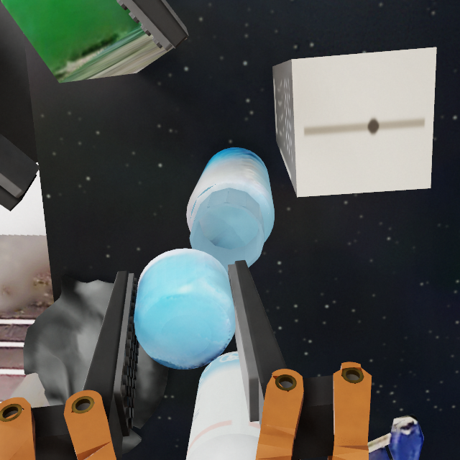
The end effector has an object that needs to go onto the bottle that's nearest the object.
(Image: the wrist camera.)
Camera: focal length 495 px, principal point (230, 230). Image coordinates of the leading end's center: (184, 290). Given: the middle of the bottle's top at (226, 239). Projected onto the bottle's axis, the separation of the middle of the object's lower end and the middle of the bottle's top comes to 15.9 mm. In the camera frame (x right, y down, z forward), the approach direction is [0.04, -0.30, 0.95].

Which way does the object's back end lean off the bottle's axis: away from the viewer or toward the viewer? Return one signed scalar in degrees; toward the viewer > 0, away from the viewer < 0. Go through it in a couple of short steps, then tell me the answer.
Leading end at (184, 290)
30 mm back along its center line: (185, 332)
If it were straight, that would be at (173, 324)
The difference has a component of 5.2 px away from the viewer
At about 2.46 px/mm, that's 5.2 / 2.46 = 2.1 mm
Its back end leans asin(2.1 / 30) = 4° that way, so its leading end points toward the viewer
So: -4
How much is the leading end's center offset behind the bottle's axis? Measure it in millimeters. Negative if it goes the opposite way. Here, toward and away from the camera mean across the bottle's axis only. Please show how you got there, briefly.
Leading end at (184, 290), bottle at (226, 239)
Gap along the axis ≈ 15.9 mm
Pushed straight on, it lands at (189, 275)
Its miss has a component of 44.1 px away from the viewer
Scale that way ≈ 2.11 px/mm
Offset = 44.1 / 2.11 = 20.9 mm
So: 20.9
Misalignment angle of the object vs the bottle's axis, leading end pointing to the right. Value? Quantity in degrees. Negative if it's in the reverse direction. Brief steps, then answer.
Leading end at (184, 290)
30 mm back along its center line: (185, 332)
If it were straight, that would be at (173, 324)
The difference has a component of 13.4 px to the right
At about 2.78 px/mm, that's 13.4 / 2.78 = 4.8 mm
Its back end leans asin(4.8 / 30) = 9° that way, so its leading end points to the left
So: -9
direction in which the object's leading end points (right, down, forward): [-0.10, -0.40, 0.91]
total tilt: 10 degrees
